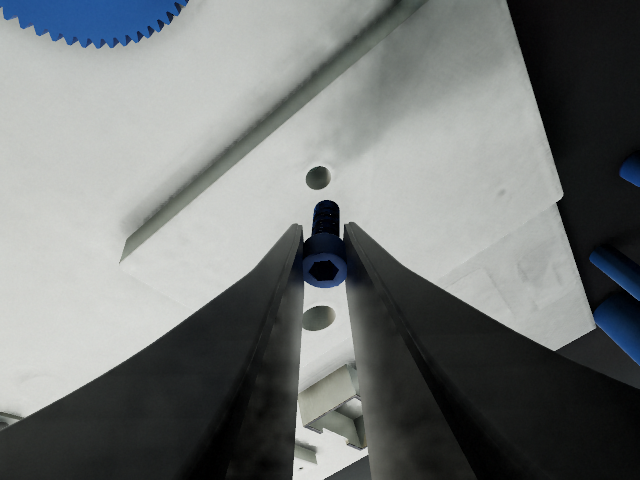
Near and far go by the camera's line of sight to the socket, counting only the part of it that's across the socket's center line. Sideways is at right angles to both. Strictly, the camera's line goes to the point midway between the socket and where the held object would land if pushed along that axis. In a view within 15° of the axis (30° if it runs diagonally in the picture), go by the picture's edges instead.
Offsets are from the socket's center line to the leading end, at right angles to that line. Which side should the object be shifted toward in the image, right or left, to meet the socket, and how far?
Right, 1.9 mm
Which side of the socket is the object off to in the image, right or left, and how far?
Left, 1.9 mm
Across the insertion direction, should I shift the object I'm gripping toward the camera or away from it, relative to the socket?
I should shift it toward the camera.
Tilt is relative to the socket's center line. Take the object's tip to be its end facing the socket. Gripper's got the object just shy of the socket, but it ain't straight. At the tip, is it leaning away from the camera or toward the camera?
Away
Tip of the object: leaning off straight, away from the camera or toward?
Away
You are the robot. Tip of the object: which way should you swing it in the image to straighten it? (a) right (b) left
b
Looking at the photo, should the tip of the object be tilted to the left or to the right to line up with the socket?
To the left.
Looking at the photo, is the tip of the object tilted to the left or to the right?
To the right.
